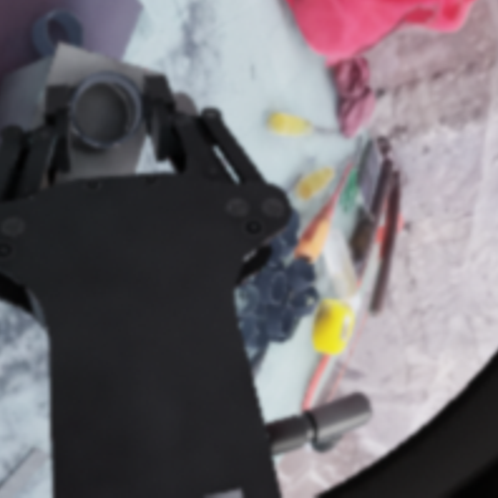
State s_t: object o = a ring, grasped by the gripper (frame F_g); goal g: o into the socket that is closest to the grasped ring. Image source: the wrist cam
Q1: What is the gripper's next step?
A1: Shift the ring 0.0060 m to the left. Then guide it straight in.
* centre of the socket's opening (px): [91, 114]
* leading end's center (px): [105, 112]
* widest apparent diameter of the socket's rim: 78 px
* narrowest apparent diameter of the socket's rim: 76 px
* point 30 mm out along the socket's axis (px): [93, 104]
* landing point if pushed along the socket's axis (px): [105, 112]
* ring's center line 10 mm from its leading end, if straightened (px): [107, 109]
